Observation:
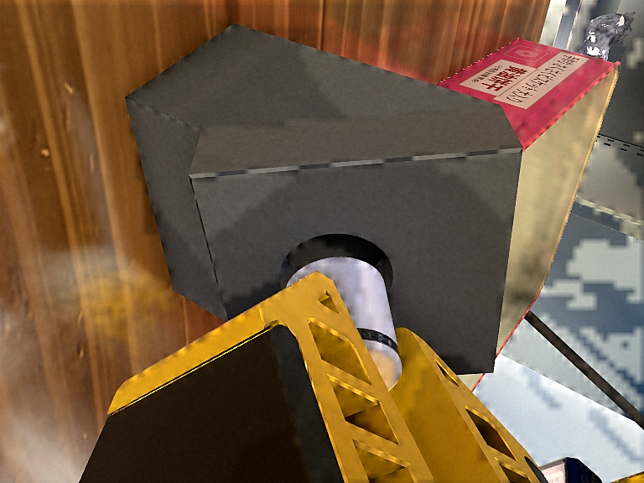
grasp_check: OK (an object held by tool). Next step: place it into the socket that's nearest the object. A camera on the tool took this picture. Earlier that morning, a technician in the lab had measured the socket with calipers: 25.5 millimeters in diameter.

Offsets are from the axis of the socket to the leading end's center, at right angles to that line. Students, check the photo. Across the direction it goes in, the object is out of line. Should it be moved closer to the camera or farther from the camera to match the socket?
Farther
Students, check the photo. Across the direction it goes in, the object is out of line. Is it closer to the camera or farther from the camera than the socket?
Closer
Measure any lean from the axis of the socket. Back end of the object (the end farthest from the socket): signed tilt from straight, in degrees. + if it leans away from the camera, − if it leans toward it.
7.3°
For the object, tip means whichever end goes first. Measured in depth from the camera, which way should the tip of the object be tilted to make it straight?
Away from the camera
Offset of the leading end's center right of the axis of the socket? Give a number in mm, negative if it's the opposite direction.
-0.5
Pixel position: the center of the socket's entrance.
(336, 278)
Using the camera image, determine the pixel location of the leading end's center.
(334, 289)
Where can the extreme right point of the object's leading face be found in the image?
(384, 284)
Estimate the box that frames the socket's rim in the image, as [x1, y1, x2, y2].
[279, 233, 393, 318]
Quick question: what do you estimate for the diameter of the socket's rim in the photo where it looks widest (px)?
114
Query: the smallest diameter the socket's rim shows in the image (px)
85
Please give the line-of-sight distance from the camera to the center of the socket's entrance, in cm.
13.8 cm
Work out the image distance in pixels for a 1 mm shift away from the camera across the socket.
3.3
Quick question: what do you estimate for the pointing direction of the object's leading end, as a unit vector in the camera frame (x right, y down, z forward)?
[-0.09, -0.71, 0.70]
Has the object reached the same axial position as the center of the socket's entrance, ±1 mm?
no
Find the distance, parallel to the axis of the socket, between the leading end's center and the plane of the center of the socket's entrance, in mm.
5.4 mm
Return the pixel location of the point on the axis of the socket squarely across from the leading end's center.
(336, 295)
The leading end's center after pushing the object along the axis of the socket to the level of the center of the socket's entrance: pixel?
(333, 273)
